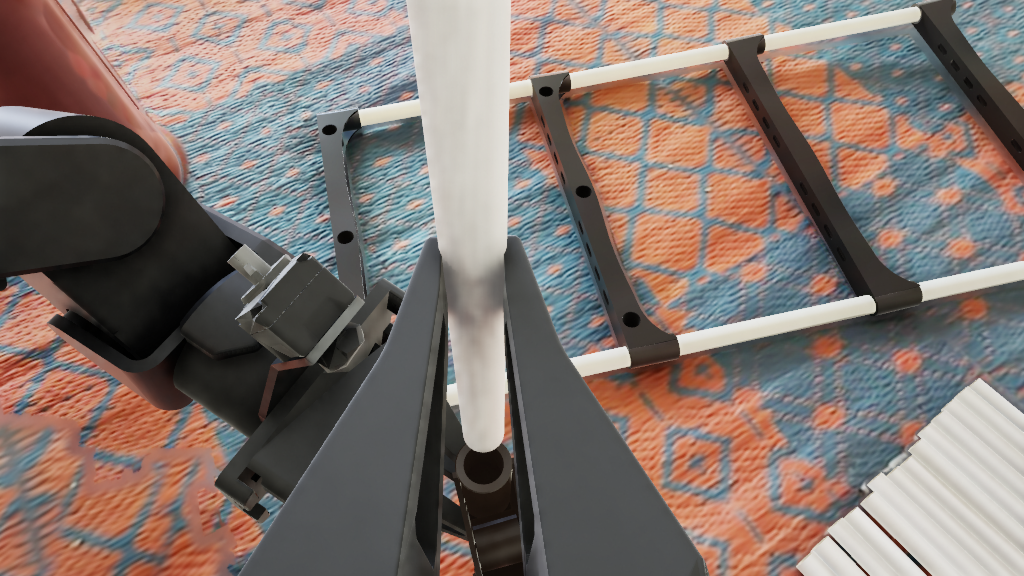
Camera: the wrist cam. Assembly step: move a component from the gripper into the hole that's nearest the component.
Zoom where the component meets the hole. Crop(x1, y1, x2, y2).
crop(420, 370, 580, 530)
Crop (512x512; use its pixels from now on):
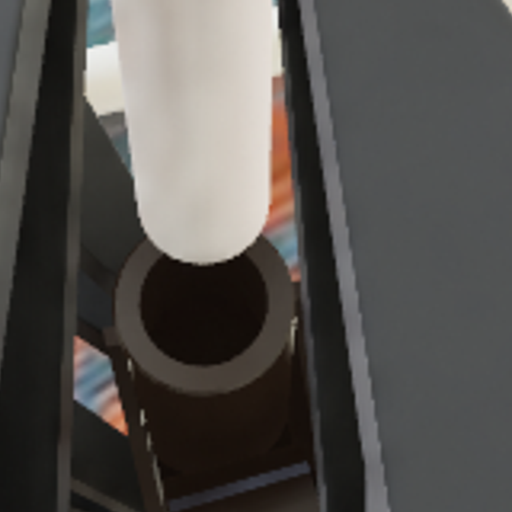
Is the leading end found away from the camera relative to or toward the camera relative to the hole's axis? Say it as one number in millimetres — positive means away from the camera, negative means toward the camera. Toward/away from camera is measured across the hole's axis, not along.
+6.3
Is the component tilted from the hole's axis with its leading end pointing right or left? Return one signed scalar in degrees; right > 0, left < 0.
-0.2
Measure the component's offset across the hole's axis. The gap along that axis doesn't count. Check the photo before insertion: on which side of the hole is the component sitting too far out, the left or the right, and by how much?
The right, 0.8 mm
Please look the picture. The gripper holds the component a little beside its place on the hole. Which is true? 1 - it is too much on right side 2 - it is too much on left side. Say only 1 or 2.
1
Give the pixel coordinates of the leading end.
(203, 199)
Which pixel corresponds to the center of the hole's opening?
(203, 302)
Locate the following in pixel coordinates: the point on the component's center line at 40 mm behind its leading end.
(194, 39)
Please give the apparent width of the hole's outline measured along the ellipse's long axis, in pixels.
130 px
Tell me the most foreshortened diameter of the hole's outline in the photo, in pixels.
125 px
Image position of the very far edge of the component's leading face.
(198, 137)
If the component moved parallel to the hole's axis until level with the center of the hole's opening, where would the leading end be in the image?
(206, 244)
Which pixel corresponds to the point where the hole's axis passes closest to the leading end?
(200, 260)
